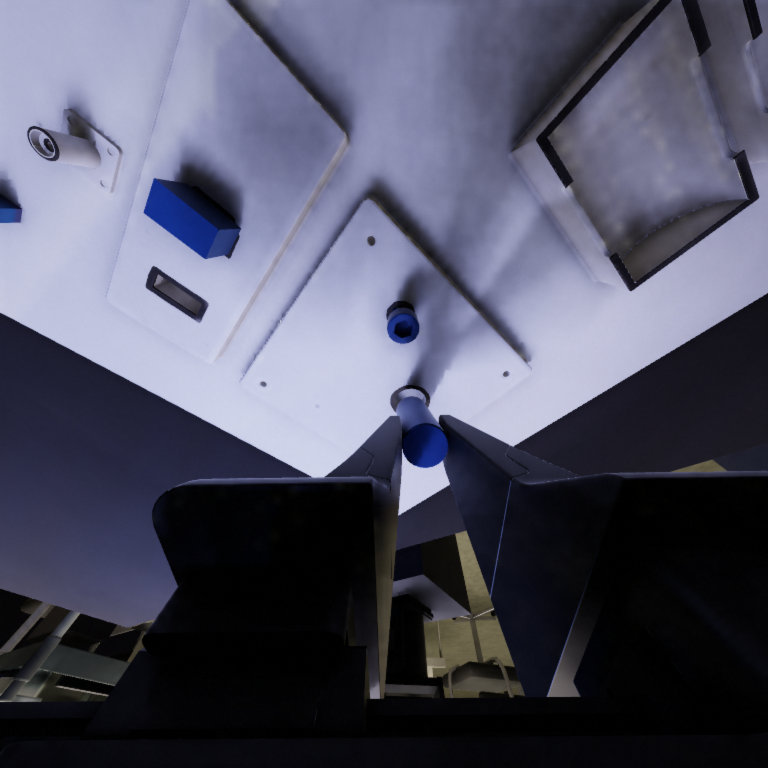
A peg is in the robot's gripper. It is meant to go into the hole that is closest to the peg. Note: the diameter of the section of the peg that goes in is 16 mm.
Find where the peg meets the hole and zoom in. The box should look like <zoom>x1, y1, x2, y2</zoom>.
<zoom>280, 330, 500, 550</zoom>
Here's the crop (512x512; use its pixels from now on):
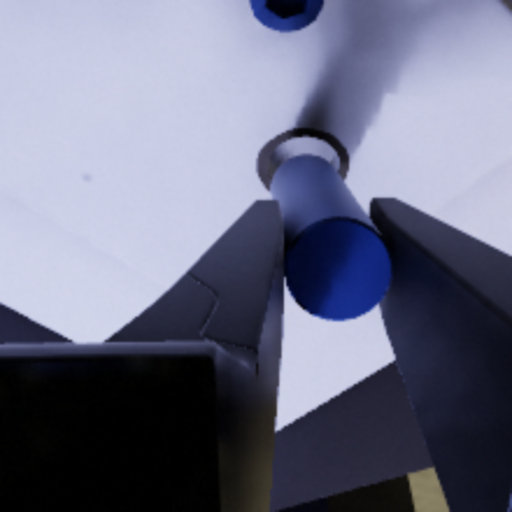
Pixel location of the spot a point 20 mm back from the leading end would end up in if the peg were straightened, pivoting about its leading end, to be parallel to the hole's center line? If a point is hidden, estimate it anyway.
[312, 251]
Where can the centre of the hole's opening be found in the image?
[303, 166]
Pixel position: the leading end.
[305, 188]
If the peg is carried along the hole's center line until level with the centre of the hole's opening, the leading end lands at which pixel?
[303, 167]
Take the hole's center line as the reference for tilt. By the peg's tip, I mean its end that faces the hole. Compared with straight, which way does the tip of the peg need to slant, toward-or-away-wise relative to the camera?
Toward the camera
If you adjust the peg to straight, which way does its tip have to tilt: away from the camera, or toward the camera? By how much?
Toward the camera, 24 degrees
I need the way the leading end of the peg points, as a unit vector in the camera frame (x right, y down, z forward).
[0.01, -0.14, 0.99]
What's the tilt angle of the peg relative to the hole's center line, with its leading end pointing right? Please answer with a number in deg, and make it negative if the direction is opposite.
-4
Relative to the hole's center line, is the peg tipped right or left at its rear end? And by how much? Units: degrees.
4° right
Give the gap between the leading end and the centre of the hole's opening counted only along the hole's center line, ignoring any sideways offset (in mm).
8.0
